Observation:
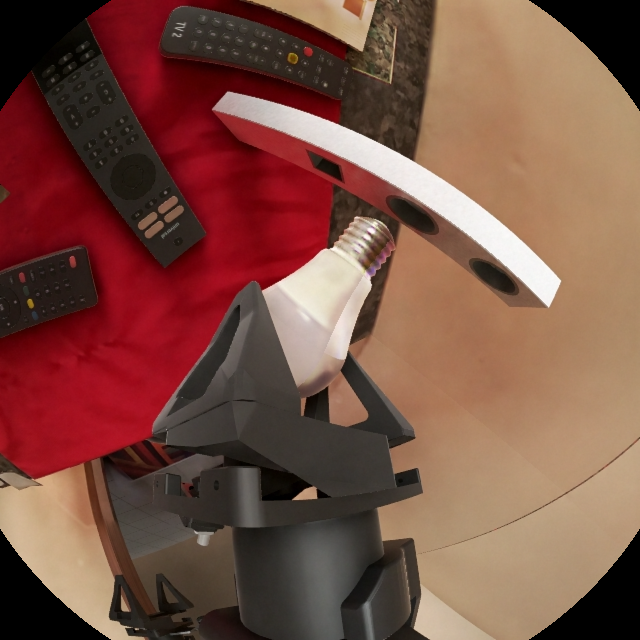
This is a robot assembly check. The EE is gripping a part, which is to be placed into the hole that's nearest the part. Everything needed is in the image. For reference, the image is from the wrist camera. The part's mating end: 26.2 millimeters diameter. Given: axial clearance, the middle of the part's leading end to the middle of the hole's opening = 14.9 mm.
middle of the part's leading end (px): [381, 225]
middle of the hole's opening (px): [411, 215]
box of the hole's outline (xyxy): [389, 198, 434, 232]
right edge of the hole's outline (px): [433, 231]
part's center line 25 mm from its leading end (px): [352, 262]
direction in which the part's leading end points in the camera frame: [0.61, -0.78, -0.14]
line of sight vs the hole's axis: 69°
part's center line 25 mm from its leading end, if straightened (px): [354, 264]
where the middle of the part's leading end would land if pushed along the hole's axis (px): [396, 203]

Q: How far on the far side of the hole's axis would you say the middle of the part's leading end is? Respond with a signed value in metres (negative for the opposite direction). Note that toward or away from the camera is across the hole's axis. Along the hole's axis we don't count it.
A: -0.0022

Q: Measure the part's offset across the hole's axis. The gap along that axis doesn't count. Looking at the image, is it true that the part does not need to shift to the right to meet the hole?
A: No

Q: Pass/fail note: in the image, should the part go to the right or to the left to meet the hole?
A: To the right

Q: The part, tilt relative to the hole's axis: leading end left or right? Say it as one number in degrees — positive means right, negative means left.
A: 4
